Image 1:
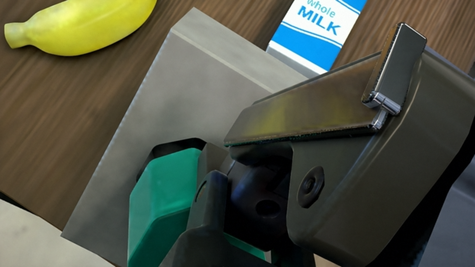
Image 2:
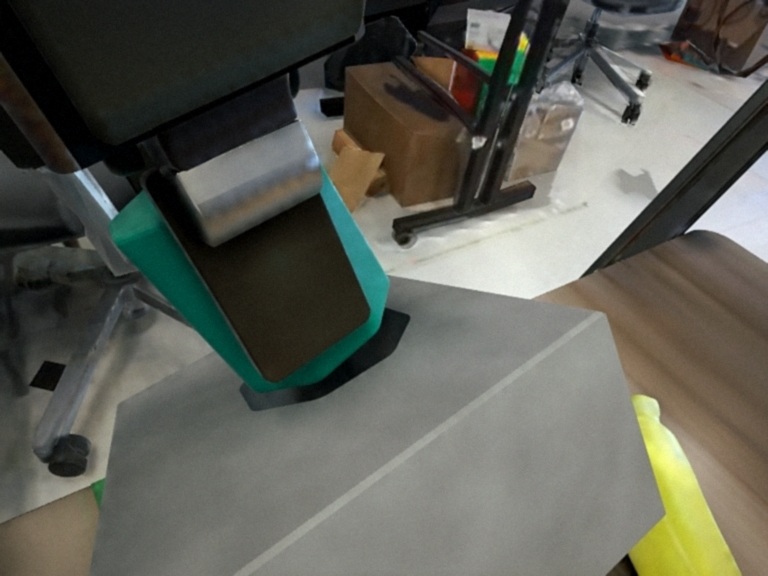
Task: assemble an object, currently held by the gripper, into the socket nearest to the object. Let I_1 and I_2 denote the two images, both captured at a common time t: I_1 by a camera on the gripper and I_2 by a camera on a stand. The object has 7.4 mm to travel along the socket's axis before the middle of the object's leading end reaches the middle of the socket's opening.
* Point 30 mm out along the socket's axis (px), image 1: (174, 238)
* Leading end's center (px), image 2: (312, 323)
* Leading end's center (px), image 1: (185, 198)
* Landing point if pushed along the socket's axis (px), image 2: (326, 351)
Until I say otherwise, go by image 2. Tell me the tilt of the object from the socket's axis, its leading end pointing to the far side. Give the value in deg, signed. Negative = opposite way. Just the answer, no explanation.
14.9
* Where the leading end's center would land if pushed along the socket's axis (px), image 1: (188, 187)
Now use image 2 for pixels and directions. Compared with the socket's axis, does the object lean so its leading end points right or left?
Right
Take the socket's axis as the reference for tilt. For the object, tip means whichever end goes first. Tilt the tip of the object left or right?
Left
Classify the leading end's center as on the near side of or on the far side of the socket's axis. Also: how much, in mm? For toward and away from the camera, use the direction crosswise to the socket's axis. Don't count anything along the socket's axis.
Far side, 0.3 mm
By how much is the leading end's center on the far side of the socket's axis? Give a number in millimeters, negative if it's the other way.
0.3
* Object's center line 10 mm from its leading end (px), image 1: (188, 212)
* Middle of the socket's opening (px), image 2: (324, 352)
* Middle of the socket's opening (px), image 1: (190, 188)
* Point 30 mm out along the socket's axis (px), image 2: (264, 232)
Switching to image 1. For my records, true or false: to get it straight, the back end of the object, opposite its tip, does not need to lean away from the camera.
False
